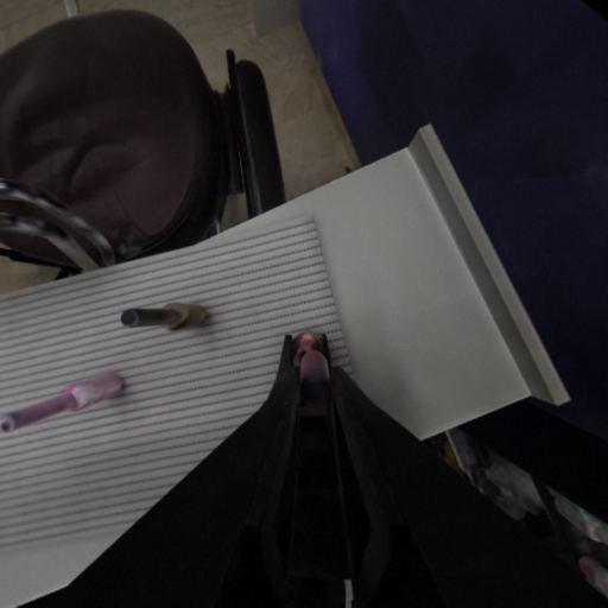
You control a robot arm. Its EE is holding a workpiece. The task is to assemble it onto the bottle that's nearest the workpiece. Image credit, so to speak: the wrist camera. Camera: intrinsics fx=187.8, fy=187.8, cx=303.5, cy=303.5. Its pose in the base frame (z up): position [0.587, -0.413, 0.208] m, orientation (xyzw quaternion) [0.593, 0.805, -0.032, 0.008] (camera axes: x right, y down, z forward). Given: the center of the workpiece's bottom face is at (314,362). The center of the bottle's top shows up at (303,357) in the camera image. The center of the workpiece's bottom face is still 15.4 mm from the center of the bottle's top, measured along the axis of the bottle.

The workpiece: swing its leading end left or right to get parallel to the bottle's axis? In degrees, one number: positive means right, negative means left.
1.0

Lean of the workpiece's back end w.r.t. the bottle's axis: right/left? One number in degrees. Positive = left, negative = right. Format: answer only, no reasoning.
-1.0

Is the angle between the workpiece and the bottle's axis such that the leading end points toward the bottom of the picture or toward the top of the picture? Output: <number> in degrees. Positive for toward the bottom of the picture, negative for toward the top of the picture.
-9.3

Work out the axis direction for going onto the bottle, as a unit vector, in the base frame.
[0.00, 0.00, -1.00]

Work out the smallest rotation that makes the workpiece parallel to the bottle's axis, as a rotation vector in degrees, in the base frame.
[4, -9, 0]

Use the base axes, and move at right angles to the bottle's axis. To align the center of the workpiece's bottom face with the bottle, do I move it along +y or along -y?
-y

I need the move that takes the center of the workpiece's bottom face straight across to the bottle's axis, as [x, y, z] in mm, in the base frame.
[3.1, -6.6, 0.0]
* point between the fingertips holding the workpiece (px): (314,376)
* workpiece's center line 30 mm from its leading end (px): (315,389)
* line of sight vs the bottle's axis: 13.9°
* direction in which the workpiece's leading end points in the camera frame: [0.03, -0.12, 0.99]
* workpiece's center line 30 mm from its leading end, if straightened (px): (314,379)
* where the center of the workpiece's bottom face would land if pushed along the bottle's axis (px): (314,356)
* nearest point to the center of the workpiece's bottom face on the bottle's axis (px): (302,363)
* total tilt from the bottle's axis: 9.3°
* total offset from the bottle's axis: 7.3 mm
